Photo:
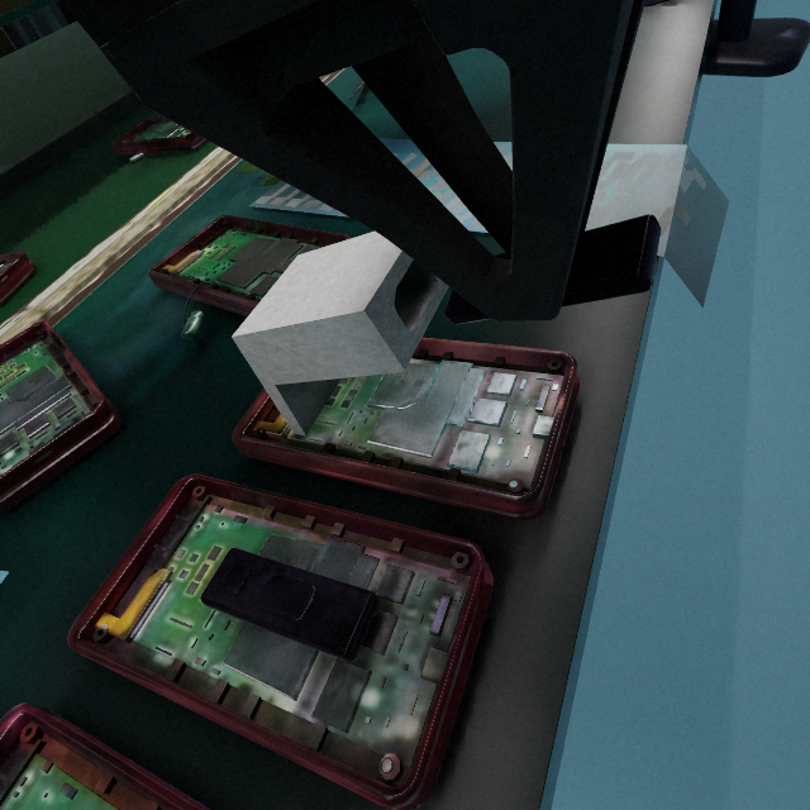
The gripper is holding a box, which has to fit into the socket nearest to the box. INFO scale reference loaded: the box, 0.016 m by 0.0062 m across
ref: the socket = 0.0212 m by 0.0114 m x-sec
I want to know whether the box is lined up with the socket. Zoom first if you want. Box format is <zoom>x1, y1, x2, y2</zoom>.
<zoom>250, 110, 690, 550</zoom>
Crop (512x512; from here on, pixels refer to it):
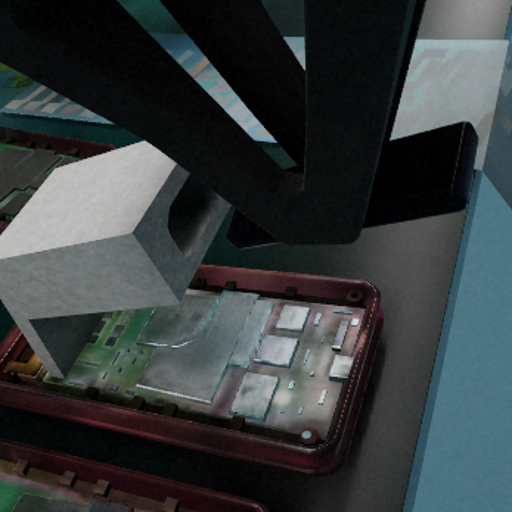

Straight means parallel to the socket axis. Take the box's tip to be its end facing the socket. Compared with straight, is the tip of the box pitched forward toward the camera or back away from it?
The tip is pitched back away from the camera.

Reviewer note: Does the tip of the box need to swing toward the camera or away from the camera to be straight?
The tip needs to swing 5° toward the camera.

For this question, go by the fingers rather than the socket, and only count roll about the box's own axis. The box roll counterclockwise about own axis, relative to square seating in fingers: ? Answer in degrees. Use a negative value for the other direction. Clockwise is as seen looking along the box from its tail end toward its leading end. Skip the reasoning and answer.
6

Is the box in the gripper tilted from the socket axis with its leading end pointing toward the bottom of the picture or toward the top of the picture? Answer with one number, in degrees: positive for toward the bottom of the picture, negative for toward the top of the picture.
1

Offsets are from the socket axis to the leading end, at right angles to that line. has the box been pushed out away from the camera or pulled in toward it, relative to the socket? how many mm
pulled in toward the camera, 1.0 mm

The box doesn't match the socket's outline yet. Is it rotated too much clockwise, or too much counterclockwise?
It's rotated too much counterclockwise.
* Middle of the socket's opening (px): [192, 210]
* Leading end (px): [239, 214]
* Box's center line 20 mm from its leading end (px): [324, 195]
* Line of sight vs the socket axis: 56 deg
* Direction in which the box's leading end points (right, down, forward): [-0.73, 0.04, 0.68]
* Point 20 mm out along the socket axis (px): [273, 193]
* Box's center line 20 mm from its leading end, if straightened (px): [329, 197]
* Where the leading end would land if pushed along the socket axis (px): [192, 223]
